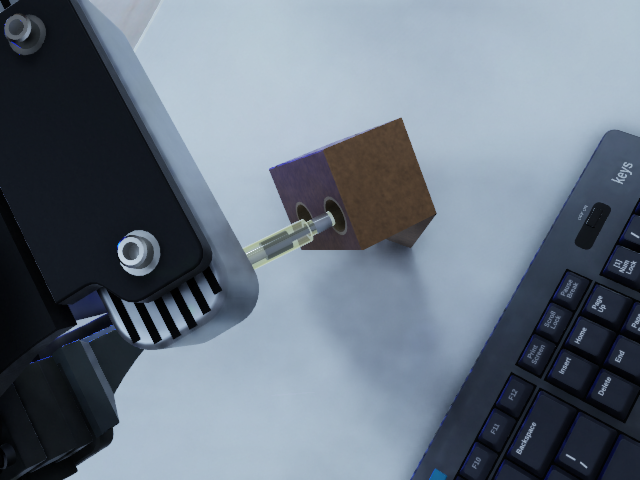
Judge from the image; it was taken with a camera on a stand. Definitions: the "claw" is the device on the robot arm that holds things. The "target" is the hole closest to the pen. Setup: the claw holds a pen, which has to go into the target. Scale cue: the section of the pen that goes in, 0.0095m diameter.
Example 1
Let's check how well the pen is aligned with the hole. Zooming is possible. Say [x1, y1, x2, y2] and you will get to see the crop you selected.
[260, 170, 370, 280]
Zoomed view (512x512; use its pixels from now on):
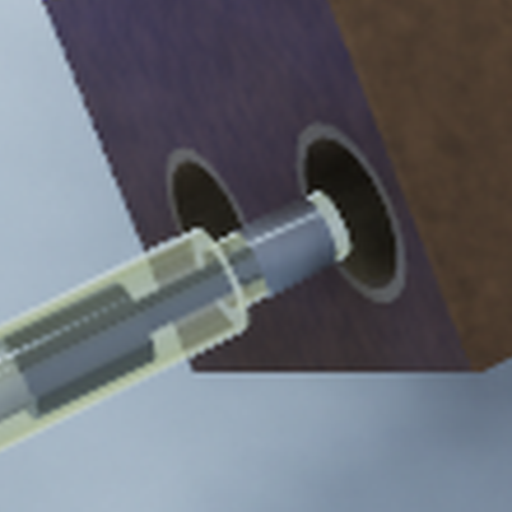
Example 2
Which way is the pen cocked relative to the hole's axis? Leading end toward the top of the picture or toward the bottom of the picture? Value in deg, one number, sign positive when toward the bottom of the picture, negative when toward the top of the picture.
-1
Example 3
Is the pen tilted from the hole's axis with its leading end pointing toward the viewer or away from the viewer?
toward
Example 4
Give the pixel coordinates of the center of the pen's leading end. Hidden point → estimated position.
(331, 223)
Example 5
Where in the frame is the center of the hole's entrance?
(350, 213)
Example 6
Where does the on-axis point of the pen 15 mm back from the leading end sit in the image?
(182, 297)
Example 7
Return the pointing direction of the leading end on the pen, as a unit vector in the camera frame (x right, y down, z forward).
[0.86, -0.43, 0.28]
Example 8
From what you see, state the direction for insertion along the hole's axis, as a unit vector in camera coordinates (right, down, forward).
[0.83, -0.40, 0.38]
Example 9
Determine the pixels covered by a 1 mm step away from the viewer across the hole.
4.8
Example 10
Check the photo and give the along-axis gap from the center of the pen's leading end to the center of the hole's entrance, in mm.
2.1 mm
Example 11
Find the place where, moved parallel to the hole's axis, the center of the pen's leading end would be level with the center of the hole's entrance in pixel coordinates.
(351, 214)
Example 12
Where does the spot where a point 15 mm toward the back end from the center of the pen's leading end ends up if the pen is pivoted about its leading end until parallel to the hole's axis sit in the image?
(185, 290)
